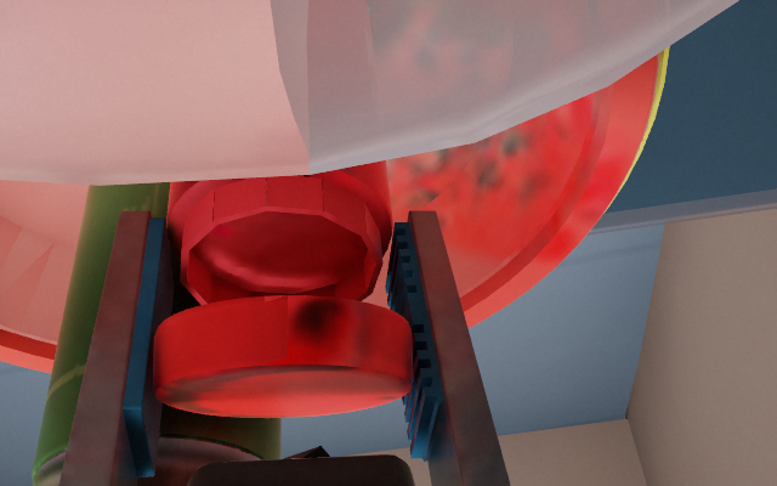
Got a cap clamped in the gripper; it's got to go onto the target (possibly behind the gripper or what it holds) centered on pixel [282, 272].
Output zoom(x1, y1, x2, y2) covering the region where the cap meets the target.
zoom(130, 136, 480, 486)
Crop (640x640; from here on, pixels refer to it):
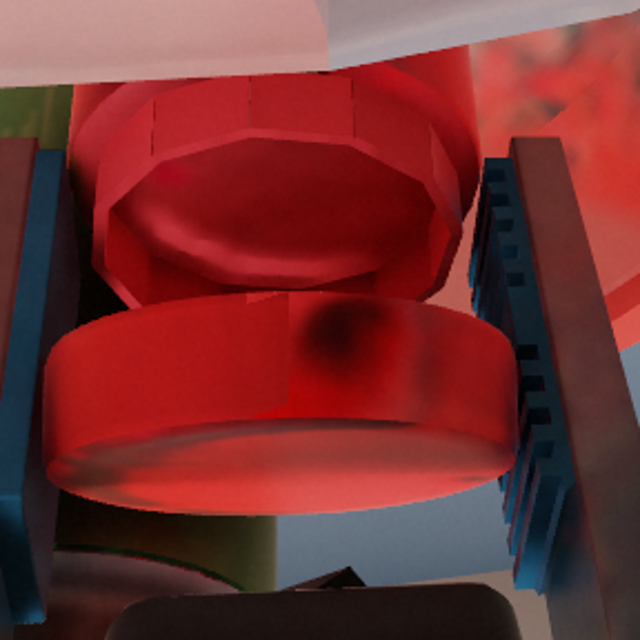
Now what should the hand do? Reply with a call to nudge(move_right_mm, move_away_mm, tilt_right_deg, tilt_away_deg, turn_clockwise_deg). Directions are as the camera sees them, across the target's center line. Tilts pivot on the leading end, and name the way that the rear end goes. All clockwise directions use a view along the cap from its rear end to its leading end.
nudge(-0.6, 3.7, 0, -16, 0)
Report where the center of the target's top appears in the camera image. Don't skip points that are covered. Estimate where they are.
[278, 249]
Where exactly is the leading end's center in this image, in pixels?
[284, 359]
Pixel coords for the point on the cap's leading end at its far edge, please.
[284, 415]
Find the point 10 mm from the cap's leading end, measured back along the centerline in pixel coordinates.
[285, 456]
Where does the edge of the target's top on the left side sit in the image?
[90, 251]
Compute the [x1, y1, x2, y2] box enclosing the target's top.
[92, 129, 459, 348]
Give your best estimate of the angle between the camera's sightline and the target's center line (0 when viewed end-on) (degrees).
53°
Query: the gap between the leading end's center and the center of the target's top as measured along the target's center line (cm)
1.7 cm
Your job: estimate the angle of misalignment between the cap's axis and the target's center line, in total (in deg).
16°
